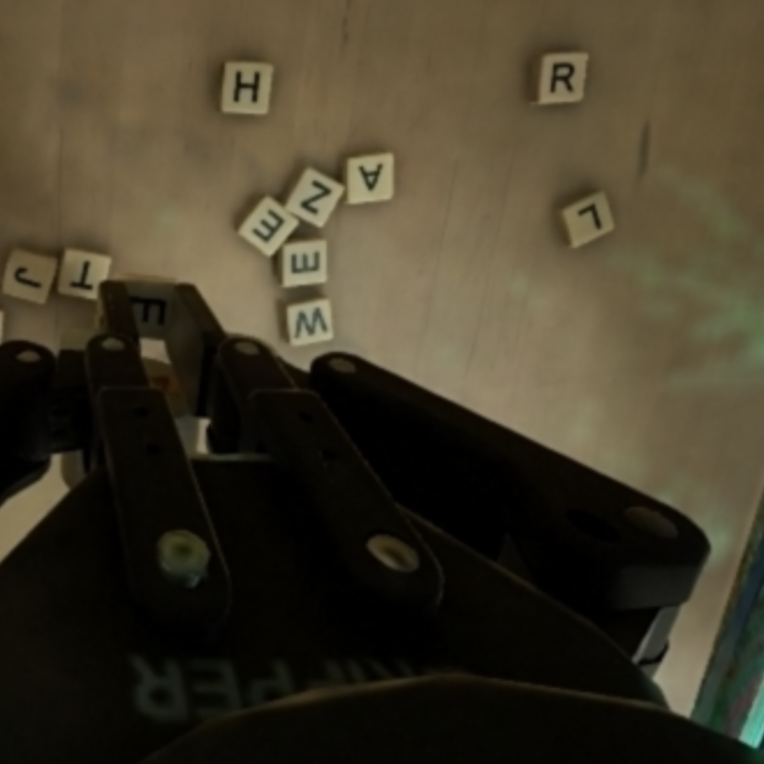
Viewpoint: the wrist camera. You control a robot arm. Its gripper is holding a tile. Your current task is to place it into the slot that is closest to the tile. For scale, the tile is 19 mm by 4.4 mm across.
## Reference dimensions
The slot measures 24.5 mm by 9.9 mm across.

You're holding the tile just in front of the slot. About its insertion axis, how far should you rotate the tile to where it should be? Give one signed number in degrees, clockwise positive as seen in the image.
-12°

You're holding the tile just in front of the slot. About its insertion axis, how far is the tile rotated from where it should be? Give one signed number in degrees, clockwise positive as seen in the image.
+12°

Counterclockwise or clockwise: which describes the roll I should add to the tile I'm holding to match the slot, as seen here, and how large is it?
Counterclockwise, 12°.

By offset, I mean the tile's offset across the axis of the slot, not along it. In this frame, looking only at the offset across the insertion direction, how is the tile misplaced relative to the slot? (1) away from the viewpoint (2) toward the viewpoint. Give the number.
1

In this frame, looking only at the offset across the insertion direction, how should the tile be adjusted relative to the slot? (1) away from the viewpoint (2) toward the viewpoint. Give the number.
2

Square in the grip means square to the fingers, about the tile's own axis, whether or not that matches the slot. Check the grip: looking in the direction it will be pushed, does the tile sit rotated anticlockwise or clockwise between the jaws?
It sits rotated clockwise between the jaws.

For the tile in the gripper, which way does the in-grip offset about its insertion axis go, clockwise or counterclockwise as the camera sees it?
clockwise

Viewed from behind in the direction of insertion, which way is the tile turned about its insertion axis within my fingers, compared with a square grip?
Clockwise

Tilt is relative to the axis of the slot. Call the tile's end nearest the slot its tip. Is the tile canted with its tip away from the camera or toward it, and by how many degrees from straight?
Tip away from the camera, 4°

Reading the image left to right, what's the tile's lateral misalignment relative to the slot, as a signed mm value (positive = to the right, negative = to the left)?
+1.6 mm
